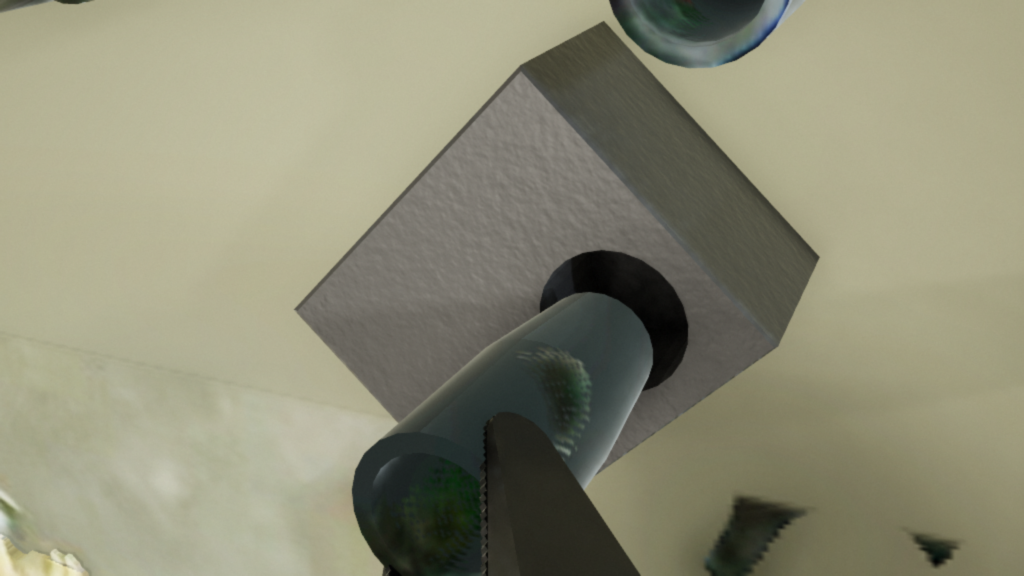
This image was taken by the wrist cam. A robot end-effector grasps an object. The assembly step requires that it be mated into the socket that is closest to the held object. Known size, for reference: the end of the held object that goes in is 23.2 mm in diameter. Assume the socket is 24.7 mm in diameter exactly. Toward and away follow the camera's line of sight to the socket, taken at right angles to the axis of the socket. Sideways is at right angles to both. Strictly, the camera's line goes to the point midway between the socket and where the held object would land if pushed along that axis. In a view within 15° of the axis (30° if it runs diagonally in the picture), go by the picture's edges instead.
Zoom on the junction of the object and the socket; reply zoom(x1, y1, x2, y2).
zoom(280, 86, 770, 576)
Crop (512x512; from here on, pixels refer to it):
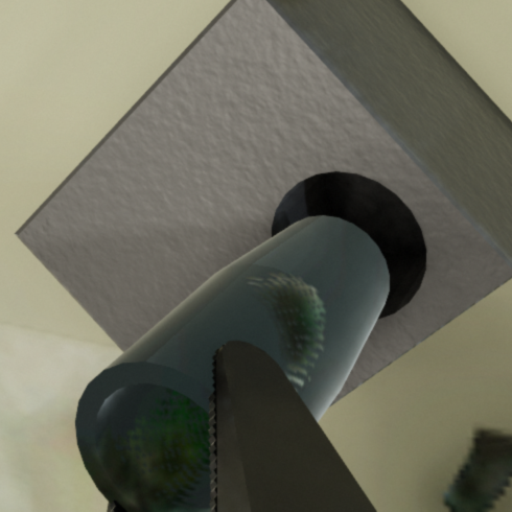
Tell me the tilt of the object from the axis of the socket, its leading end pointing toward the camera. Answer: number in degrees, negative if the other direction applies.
0
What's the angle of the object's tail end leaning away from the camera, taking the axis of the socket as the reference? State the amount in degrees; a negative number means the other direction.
0
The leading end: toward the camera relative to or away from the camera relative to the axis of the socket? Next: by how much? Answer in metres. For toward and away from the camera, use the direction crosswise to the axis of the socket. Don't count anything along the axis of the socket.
0.003 m away
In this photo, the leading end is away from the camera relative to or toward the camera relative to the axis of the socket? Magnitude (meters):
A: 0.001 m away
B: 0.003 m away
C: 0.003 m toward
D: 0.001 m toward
B
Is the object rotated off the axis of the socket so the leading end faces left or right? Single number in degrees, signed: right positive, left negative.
+2
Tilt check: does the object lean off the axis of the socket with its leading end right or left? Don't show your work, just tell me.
right
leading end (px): (330, 273)
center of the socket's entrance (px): (346, 248)
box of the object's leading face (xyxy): [273, 214, 390, 330]
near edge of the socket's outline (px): (392, 191)
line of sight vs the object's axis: 33°
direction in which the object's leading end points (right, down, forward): [0.43, -0.35, 0.83]
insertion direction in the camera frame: [0.40, -0.38, 0.84]
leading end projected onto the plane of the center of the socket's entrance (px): (337, 264)
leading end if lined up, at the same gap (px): (340, 256)
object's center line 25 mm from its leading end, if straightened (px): (267, 352)
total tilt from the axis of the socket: 2°
